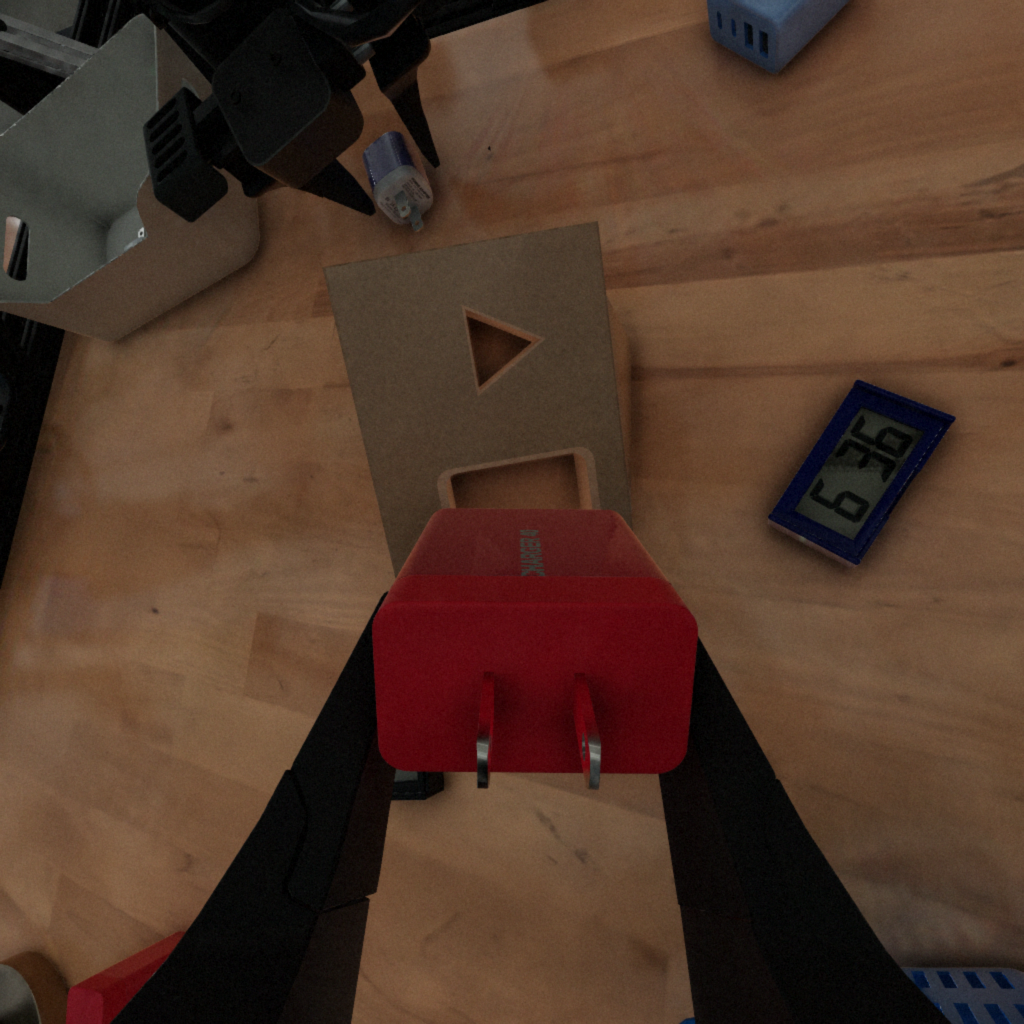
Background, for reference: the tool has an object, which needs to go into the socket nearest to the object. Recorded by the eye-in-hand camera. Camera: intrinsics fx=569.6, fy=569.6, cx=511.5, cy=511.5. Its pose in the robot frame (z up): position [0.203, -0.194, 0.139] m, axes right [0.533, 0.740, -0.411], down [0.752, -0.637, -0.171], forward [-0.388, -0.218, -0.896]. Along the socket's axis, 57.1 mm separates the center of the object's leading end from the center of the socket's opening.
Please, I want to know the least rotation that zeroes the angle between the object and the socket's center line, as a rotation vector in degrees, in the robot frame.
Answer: [-2, 3, 1]
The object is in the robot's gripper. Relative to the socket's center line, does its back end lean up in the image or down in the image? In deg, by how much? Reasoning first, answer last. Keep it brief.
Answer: Leading end at (526, 563)
50 mm back along its center line: (532, 673)
If it were straight, that would be at (556, 677)
The difference has a component of 4.3 px up in the image
At about 5.94 px/mm, that's 4.3 / 5.94 = 0.7 mm
Its back end leans asin(0.7 / 50) = 1° that way, so its leading end points down in the image
So: 1° up
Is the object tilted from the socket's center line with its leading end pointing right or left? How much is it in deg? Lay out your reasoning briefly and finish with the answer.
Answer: Leading end at (526, 563)
50 mm back along its center line: (532, 673)
If it were straight, that would be at (556, 677)
The difference has a component of 23.5 px left
At about 6.61 px/mm, that's 23.5 / 6.61 = 3.6 mm
Its back end leans asin(3.6 / 50) = 4° that way, so its leading end points right
So: 4° right
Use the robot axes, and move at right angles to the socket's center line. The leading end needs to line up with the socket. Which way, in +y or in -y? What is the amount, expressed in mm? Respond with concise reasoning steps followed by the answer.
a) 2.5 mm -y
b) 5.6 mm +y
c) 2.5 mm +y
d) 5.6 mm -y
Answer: Move right ≈ 3.6 mm, along [0.49, 0.73, -0.46]
Move down in the image ≈ 0.2 mm, along [0.63, -0.67, -0.39]
y: 3.6 × 0.73 + 0.2 × -0.67 = 2.5 mm
So: c
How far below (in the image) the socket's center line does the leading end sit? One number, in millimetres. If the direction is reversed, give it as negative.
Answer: -0.2
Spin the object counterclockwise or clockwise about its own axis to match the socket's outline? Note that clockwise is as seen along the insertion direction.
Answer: Counterclockwise
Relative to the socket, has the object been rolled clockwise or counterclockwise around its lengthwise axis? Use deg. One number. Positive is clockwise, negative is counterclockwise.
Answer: +10
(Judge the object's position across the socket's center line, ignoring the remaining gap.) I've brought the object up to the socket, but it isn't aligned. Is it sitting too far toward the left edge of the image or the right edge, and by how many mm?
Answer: The left edge, 3.6 mm
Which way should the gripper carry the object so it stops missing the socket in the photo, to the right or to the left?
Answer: It should carry it to the right.
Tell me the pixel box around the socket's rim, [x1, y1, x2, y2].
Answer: [443, 450, 595, 557]
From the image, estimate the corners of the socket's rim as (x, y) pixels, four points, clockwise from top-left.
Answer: (443, 475), (584, 450), (595, 533), (460, 557)
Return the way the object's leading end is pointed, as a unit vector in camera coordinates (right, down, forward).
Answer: [0.00, -0.24, 0.97]
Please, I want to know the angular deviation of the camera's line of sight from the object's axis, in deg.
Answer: 19
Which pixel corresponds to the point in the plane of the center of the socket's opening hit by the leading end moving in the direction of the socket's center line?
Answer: (510, 504)
